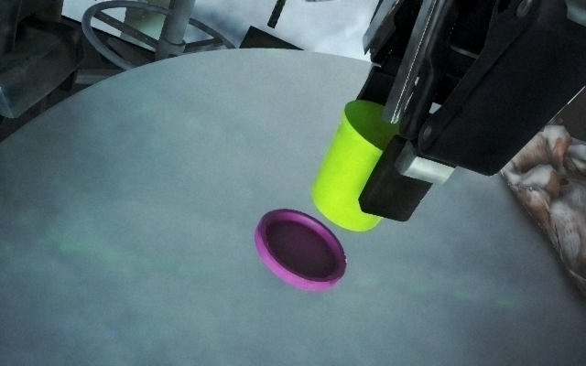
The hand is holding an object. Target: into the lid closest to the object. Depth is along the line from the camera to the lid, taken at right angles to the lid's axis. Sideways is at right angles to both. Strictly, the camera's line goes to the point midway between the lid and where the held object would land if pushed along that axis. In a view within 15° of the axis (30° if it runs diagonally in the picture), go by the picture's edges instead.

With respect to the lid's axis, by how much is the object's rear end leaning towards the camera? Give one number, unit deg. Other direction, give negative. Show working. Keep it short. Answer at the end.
Bottom at (343, 205)
30 mm back along its center line: (372, 156)
If it were straight, that would be at (373, 157)
The difference has a component of 0.3 px away from the camera
At about 0.97 px/mm, that's 0.3 / 0.97 = 0.3 mm
Its rear end leans asin(0.3 / 30) = 1° that way, so its bottom points towards the camera
=> -1

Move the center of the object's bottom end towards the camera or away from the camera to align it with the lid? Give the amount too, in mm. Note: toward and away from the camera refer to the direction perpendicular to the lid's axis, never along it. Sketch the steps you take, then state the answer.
Bottom at (343, 205), lid at (303, 243)
Gap along the axis ≈ 26.3 mm
Pushed straight in, it lands at (320, 241)
Its miss has a component of 10.6 px away from the camera
Scale that way ≈ 1.2 px/mm
Offset = 10.6 / 1.2 = 8.8 mm
=> towards, 8.8 mm

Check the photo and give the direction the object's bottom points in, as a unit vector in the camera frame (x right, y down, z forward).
[-0.38, 0.76, 0.53]

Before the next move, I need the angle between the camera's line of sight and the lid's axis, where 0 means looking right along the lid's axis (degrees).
52°

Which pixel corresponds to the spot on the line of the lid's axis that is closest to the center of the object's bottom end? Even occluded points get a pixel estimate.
(325, 205)
